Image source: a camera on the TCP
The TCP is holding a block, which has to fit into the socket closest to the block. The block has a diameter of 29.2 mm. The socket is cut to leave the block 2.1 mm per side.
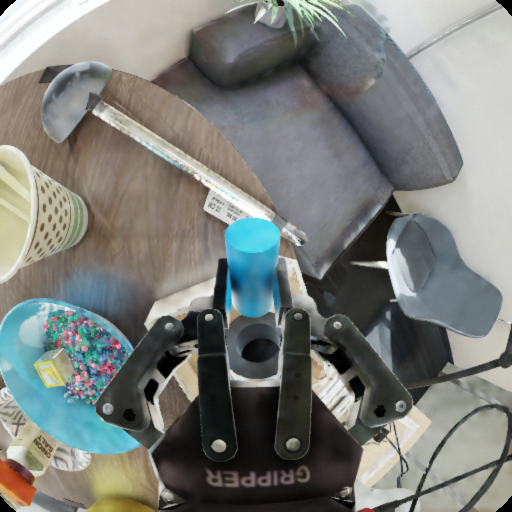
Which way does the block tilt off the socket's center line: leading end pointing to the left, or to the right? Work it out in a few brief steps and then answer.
Leading end at (253, 300)
50 mm back along its center line: (252, 246)
If it were straight, that would be at (242, 246)
The difference has a component of 10.1 px to the right
At about 1.82 px/mm, that's 10.1 / 1.82 = 5.5 mm
Its tail end leans asin(5.5 / 50) = 6° that way, so its leading end points to the left
Answer: Left
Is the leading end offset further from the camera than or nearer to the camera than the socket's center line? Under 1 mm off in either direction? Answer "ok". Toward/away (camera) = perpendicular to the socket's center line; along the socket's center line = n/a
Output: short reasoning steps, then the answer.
Leading end at (253, 300), socket at (257, 342)
Gap along the axis ≈ 29.5 mm
Pushed straight in, it lands at (257, 321)
Its miss has a component of 19.9 px further from the camera
Scale that way ≈ 1.11 px/mm
Offset = 19.9 / 1.11 = 17.9 mm
Answer: Further
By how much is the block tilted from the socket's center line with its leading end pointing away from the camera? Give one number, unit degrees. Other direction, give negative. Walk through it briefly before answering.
Leading end at (253, 300)
50 mm back along its center line: (252, 246)
If it were straight, that would be at (242, 246)
The difference has a component of 2.0 px nearer to the camera
At about 1.18 px/mm, that's 2.0 / 1.18 = 1.7 mm
Its tail end leans asin(1.7 / 50) = 2° that way, so its leading end points further from the camera
Answer: 2
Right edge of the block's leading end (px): (273, 297)
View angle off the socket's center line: 27°
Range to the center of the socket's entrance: 18.6 cm
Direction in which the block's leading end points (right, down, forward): [0.00, 0.72, 0.69]
